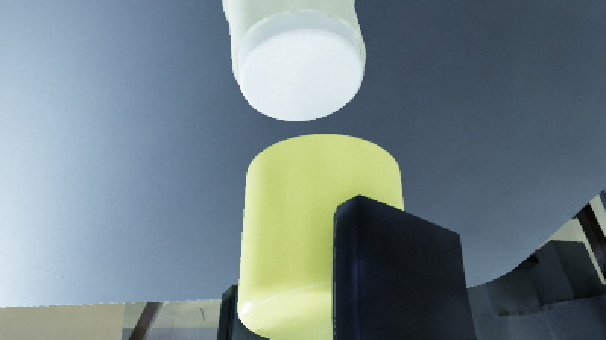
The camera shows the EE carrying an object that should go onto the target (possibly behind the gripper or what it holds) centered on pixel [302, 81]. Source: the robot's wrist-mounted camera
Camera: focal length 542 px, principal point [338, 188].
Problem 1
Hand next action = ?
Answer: Swing the object's back end 7.0° right, pivoting on its leading end. Shift the object 12.7 mm closer to the camera. Then slide it straight on.
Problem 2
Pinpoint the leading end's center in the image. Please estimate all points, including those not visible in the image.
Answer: [323, 180]
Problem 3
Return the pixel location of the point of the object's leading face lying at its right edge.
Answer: [400, 176]
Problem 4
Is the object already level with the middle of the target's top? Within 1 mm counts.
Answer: No
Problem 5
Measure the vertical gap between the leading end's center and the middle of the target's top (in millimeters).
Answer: 15.7 mm
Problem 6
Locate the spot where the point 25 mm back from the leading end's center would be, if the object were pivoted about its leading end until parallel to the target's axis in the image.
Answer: [343, 295]
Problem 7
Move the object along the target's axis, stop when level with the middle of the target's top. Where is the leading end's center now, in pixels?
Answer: [314, 122]
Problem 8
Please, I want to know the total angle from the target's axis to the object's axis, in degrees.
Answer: 7.0°
